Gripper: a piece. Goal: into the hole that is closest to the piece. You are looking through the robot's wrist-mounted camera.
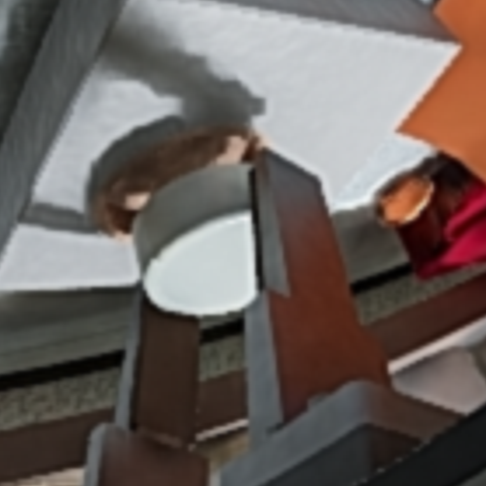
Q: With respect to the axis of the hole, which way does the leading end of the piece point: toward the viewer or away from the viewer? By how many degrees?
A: Away, 8°

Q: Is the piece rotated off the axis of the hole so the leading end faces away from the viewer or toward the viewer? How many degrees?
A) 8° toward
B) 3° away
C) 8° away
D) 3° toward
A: C

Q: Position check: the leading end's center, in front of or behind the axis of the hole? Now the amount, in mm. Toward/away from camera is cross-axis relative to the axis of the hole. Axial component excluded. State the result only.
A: In front, 1.4 mm

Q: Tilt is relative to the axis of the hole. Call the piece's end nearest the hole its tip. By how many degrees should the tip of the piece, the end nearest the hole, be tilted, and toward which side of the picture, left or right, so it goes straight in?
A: 5° to the left

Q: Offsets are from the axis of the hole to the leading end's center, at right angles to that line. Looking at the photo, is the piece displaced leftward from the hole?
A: No

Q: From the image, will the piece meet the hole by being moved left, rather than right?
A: Yes

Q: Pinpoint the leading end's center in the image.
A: (213, 218)

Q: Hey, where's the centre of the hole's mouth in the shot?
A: (186, 190)

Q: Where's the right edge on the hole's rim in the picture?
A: (261, 156)

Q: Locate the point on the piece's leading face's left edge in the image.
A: (134, 246)

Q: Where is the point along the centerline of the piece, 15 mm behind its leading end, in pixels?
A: (230, 266)

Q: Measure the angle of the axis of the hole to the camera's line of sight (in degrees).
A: 59°

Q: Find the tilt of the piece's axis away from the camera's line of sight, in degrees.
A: 54°

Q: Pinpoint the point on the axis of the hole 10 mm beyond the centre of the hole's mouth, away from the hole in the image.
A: (199, 221)

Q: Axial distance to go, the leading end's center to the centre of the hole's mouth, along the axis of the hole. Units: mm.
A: 11.5 mm

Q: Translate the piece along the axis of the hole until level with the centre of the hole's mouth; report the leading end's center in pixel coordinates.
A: (197, 182)

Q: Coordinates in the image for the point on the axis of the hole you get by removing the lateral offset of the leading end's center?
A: (201, 226)
